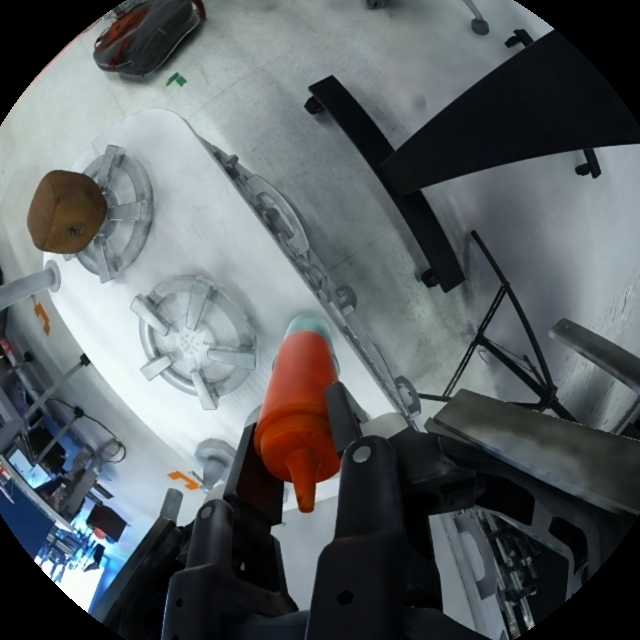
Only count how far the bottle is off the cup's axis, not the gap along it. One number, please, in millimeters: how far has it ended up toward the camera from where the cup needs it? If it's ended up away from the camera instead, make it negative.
+17 mm
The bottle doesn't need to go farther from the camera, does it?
Yes, it does.
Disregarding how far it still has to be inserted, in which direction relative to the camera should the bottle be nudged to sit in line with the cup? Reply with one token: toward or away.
away
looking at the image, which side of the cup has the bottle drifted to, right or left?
left
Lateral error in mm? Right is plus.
-1 mm
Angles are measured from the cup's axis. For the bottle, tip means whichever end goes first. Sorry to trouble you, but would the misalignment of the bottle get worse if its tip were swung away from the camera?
Yes
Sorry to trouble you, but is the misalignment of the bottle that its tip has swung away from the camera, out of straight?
Yes
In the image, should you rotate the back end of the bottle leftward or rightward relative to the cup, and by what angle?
Leftward, 2°
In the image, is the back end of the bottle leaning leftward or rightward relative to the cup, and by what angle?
Rightward, 2°
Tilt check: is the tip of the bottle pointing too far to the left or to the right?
left
